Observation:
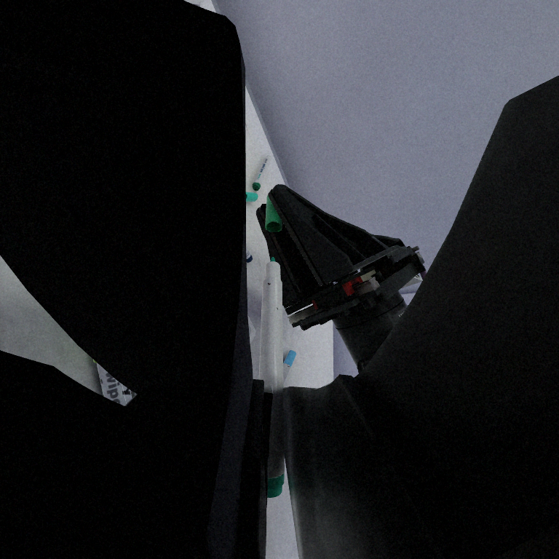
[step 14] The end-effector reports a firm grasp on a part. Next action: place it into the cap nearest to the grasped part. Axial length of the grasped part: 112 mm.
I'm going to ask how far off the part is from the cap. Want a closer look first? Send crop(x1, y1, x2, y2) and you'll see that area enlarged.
crop(210, 210, 320, 320)
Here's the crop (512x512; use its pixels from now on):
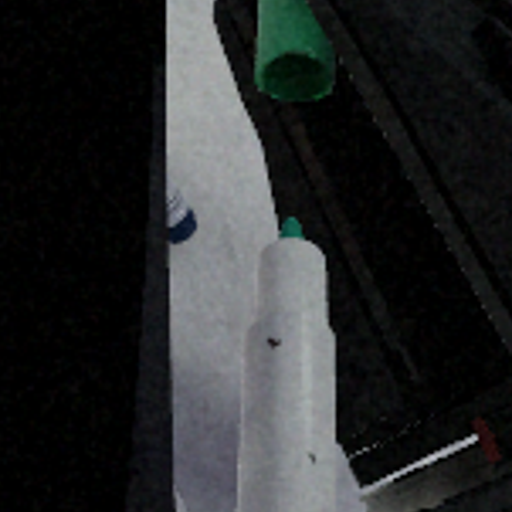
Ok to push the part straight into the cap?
Yes. It's lined up and straight, so push it straight in.
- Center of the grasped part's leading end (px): [291, 218]
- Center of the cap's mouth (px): [295, 77]
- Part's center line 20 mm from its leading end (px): [290, 344]
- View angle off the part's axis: 54.5 degrees
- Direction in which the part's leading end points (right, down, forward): [0.00, -0.87, 0.49]
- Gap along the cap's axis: 25.7 mm
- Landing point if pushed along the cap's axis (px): [295, 78]
